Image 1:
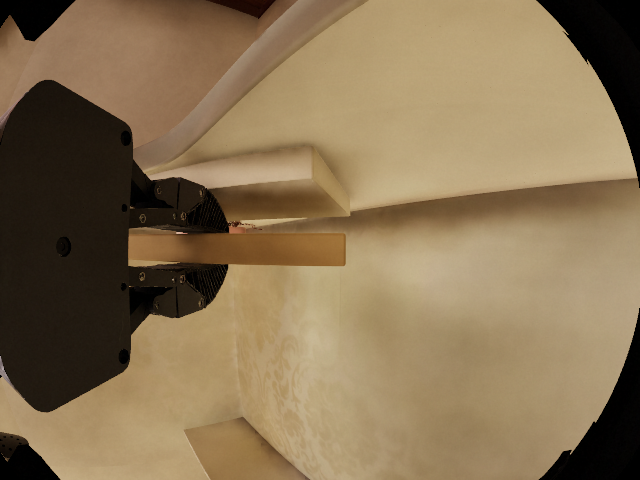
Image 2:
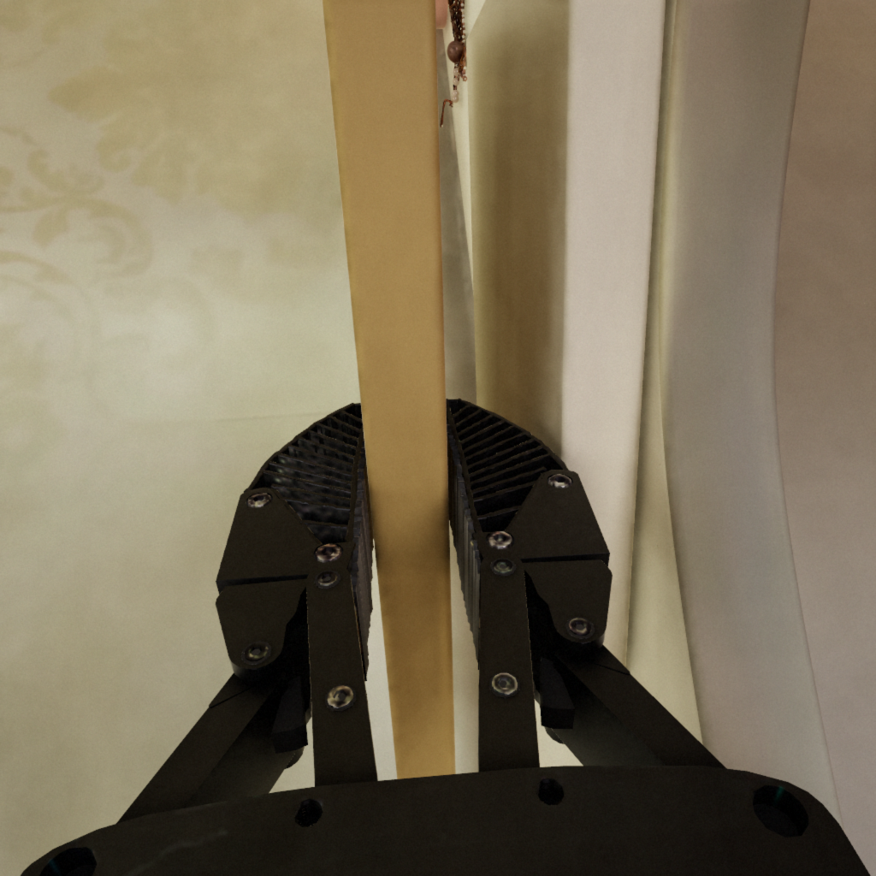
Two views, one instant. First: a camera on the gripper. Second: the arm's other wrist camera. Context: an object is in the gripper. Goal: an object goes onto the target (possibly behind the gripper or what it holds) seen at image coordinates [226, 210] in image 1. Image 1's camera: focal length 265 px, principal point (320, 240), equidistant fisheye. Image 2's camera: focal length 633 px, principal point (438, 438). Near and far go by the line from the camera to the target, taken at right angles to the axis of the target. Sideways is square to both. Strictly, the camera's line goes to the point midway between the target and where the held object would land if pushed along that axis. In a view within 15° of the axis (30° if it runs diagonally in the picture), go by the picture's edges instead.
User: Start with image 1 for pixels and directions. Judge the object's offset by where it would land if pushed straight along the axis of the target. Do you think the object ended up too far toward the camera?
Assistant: Yes
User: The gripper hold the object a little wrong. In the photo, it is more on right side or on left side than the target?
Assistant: Right side
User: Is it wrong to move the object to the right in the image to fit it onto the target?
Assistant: Yes
